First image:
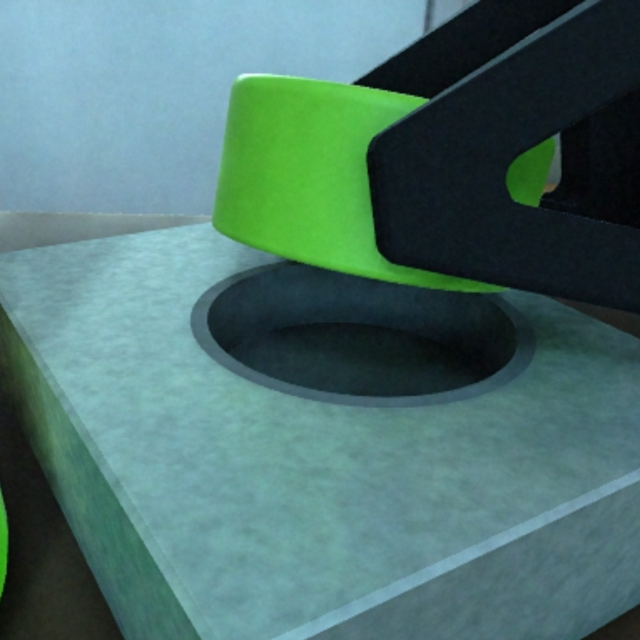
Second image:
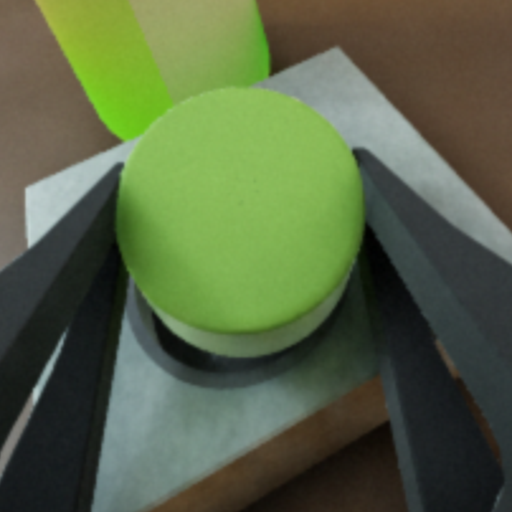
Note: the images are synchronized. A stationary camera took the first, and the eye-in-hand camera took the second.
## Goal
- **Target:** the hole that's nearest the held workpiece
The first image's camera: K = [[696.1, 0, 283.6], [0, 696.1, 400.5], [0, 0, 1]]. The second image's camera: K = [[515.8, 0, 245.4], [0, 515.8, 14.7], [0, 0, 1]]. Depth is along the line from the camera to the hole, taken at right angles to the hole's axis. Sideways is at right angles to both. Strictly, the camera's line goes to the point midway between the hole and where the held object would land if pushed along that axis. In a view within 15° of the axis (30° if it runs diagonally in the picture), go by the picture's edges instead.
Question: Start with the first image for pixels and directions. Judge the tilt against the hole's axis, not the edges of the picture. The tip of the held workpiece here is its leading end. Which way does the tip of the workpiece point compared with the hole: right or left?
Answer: Left

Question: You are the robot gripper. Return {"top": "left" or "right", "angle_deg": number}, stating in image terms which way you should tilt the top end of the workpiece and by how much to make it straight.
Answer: {"top": "left", "angle_deg": 7.3}

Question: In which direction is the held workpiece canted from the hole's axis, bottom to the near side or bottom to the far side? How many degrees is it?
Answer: Near side, 12.6°

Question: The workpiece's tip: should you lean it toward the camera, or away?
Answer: away

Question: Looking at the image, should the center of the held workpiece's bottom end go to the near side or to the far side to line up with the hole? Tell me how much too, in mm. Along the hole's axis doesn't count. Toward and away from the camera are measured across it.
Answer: Near side, 4.0 mm

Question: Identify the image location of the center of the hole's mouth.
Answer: (360, 317)

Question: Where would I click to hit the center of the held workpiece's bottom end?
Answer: (360, 253)

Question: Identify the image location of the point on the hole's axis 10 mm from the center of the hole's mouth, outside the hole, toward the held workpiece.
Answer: (366, 258)

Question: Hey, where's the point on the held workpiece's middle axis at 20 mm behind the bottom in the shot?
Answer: (390, 121)

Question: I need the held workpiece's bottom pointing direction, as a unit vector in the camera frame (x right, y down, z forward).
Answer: [-0.18, 0.92, 0.34]

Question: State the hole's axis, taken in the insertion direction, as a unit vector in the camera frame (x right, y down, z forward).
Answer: [-0.03, 0.85, 0.53]

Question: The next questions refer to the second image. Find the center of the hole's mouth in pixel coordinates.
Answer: (235, 252)

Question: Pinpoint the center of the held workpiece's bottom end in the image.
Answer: (243, 230)

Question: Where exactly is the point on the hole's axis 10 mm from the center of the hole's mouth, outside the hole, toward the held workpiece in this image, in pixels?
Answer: (224, 229)

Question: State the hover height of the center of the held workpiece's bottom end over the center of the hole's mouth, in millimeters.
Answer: 9.2 mm

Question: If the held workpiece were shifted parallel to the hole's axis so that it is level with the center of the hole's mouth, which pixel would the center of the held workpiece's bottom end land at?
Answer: (252, 251)

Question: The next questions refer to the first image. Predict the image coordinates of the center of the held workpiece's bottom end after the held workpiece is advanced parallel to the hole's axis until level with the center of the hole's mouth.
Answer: (356, 306)
